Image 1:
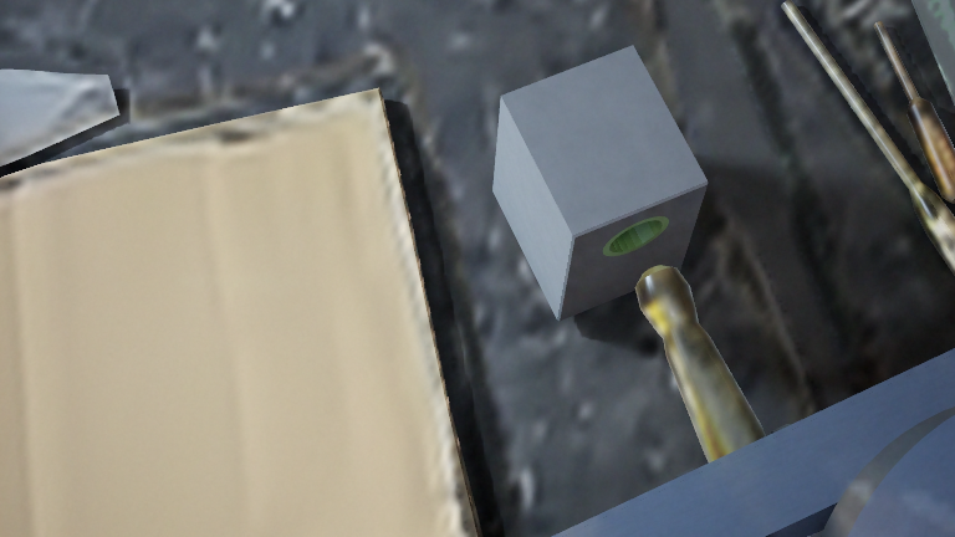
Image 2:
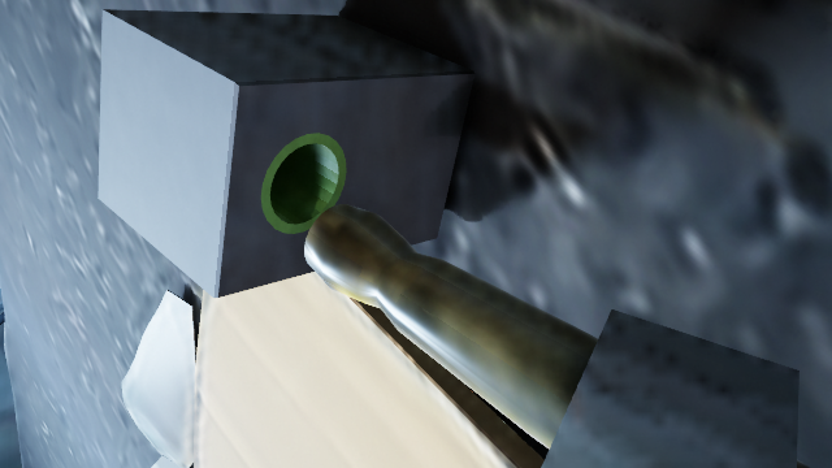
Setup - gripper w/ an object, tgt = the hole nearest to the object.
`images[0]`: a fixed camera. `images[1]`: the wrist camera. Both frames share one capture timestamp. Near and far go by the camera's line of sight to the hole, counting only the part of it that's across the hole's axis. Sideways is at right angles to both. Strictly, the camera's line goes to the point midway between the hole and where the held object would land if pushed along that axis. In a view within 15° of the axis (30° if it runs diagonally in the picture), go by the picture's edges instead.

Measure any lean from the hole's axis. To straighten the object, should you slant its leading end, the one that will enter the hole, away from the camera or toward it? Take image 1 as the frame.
away
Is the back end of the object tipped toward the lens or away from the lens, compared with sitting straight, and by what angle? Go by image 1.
Away from the lens, 3°
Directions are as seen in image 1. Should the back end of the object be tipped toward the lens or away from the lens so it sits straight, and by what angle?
Toward the lens, 3°
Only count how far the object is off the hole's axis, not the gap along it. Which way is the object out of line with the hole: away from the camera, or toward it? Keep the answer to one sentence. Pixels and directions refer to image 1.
It is out of line toward the camera.
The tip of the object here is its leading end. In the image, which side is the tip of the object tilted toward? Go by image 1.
Right
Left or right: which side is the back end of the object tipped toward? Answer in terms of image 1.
Left
